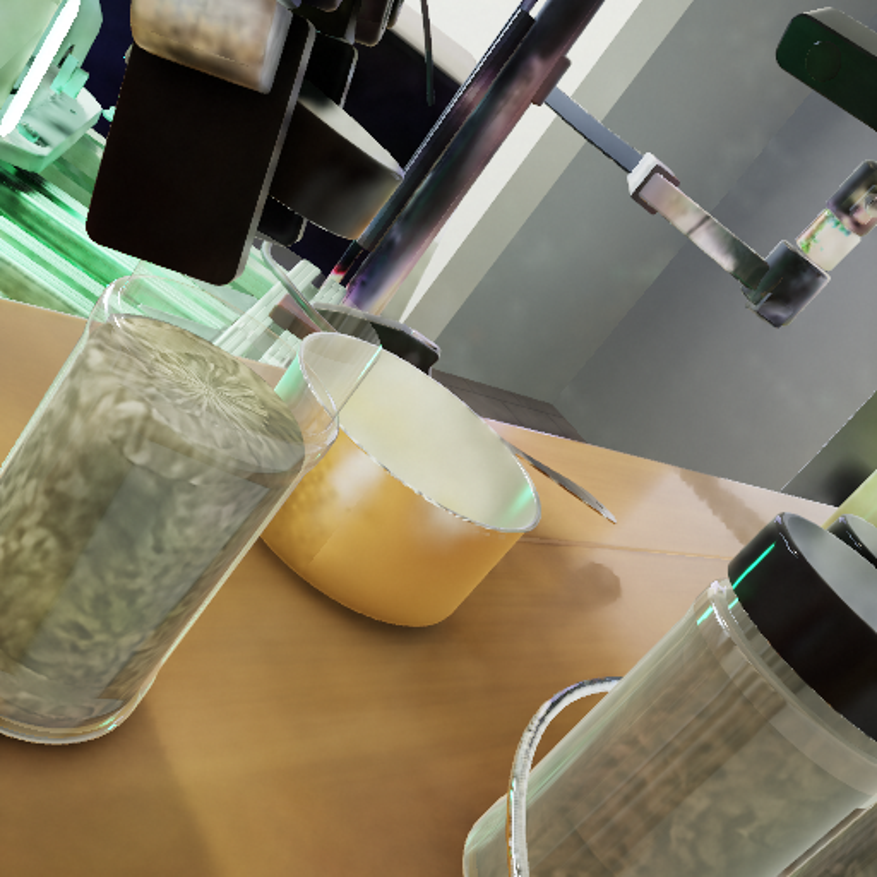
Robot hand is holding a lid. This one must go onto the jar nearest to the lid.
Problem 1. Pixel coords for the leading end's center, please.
(247,148)
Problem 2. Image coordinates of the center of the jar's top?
(231,353)
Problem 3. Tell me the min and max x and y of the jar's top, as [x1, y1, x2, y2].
[108, 270, 342, 443]
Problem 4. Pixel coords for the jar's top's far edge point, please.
(252,312)
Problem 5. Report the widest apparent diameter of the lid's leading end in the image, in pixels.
295 px
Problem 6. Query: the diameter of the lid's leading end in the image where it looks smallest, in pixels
44 px
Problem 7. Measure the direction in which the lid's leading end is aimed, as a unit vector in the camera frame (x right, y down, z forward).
[-0.63, 0.73, 0.25]
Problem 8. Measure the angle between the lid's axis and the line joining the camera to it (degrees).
81 deg
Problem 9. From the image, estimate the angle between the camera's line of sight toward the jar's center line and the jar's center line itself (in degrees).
68 deg
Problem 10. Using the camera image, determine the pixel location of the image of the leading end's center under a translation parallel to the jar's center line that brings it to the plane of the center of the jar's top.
(161,284)
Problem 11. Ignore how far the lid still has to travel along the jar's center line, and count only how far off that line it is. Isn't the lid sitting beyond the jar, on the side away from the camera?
Yes
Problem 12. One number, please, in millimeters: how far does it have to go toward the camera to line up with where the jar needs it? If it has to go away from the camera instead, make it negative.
+9 mm
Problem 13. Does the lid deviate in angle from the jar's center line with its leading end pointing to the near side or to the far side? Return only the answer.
near side
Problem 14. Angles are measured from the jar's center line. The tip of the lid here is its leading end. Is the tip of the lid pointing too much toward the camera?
Yes
